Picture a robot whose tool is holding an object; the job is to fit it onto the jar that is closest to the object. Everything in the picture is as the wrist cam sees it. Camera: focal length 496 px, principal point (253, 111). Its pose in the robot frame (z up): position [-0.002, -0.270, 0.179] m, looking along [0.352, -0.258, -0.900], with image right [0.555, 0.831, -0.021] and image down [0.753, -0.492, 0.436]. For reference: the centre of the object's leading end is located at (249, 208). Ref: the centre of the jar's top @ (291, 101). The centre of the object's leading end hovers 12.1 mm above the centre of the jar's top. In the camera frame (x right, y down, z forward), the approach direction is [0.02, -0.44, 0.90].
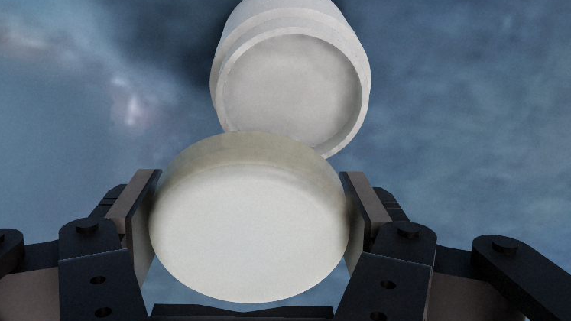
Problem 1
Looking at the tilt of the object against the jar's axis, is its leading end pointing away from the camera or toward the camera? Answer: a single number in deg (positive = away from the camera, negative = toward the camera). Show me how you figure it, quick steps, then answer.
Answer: If it were straight, the object would be seen about 37° from end-on
It's seen about 43° from end-on
Its tail end leans 43 - 37 = 6° away from the camera, so its leading end points toward the camera
=> -6
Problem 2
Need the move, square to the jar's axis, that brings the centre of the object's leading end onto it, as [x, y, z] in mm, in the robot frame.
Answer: [-17.2, 25.7, 0.0]
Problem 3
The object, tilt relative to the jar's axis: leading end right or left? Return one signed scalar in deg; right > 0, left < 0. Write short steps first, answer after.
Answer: Leading end at (249, 208)
10 mm back along its center line: (248, 233)
If it were straight, that would be at (248, 230)
The difference has a component of 0.1 px right
At about 3.66 px/mm, that's 0.1 / 3.66 = 0.0 mm
Its tail end leans asin(0.0 / 10) = 0° that way
=> 0
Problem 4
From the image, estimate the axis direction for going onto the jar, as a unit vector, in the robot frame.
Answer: [0.00, 0.00, -1.00]
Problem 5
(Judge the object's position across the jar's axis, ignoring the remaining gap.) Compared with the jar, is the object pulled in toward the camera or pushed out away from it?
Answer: Pushed out
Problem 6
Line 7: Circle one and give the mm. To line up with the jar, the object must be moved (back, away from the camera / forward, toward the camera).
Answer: Forward, toward the camera, 28.2 mm
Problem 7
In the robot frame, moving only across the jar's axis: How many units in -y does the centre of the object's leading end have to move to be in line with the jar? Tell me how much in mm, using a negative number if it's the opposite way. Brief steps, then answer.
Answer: Move right ≈ 12.8 mm, along [0.53, 0.85, 0.00]
Move away from the camera ≈ -28.2 mm, along [0.85, -0.53, 0.00]
y: 12.8 × 0.85 + -28.2 × -0.53 = 25.8 mm
=> -25.8
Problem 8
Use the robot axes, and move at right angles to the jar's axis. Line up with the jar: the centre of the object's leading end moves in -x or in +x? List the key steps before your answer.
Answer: Move right ≈ 12.8 mm, along [0.53, 0.85, 0.00]
Move away from the camera ≈ -28.2 mm, along [0.85, -0.53, 0.00]
x: 12.8 × 0.53 + -28.2 × 0.85 = -17.2 mm
=> -x
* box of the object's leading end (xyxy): [154, 129, 345, 272]
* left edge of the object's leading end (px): (155, 210)
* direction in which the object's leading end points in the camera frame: [0.01, -0.53, 0.85]
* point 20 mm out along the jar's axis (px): (295, 135)
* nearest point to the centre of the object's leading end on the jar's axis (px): (294, 120)
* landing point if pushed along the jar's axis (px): (250, 184)
